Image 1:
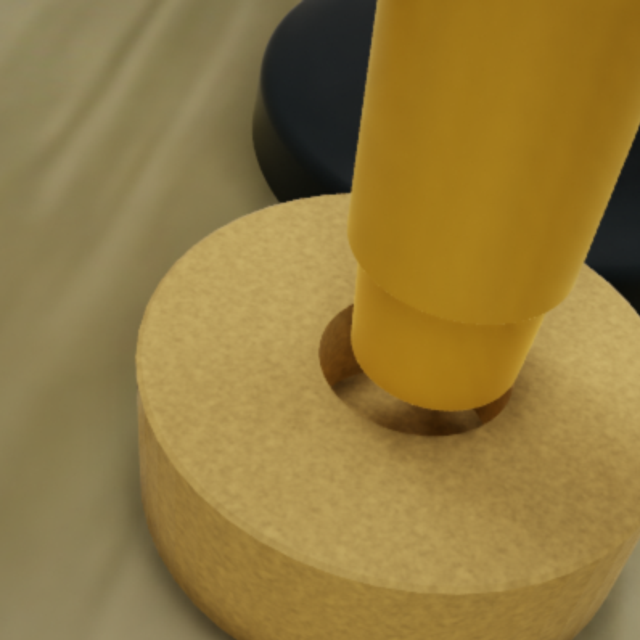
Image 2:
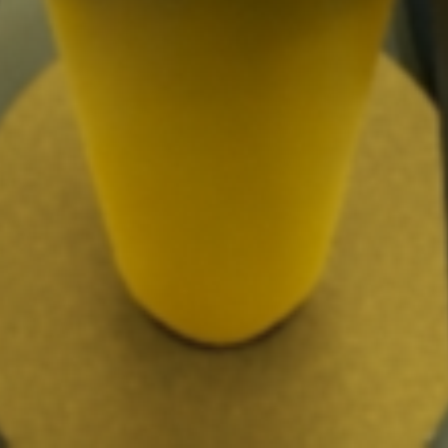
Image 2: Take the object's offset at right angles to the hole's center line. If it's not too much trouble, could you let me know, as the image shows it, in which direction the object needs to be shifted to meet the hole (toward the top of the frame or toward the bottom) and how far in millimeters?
Toward the top of the frame, 2.3 mm
